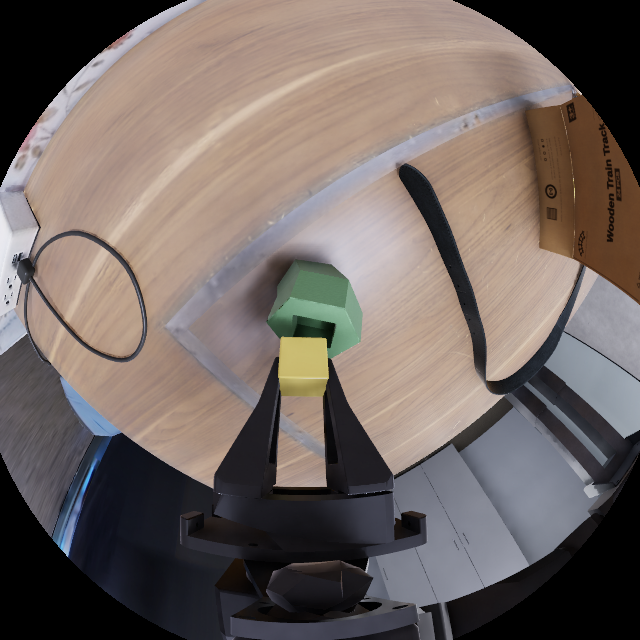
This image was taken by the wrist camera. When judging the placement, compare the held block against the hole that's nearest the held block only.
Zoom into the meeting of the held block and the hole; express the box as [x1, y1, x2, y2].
[230, 280, 360, 410]
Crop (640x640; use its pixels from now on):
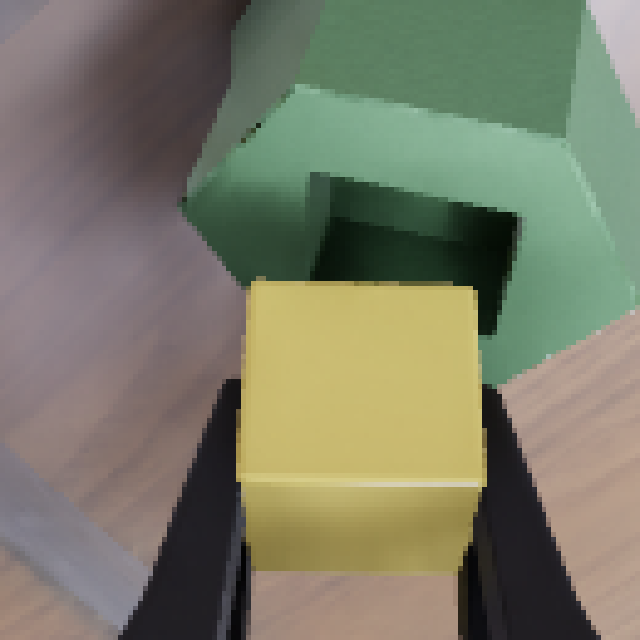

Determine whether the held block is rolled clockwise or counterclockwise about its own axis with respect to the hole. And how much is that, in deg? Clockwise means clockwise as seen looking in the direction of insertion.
Counterclockwise, 1°

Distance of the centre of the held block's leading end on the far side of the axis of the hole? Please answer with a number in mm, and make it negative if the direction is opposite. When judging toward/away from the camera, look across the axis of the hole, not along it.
0

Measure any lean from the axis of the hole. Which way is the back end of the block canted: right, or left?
It's canted right.

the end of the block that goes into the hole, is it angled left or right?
left
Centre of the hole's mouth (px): (406, 260)
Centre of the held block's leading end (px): (359, 340)
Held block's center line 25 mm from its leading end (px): (358, 523)
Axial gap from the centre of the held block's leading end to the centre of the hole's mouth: 14 mm
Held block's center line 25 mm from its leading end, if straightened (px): (312, 517)
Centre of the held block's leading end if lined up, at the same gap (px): (385, 347)
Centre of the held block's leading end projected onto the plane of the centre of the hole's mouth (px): (382, 253)
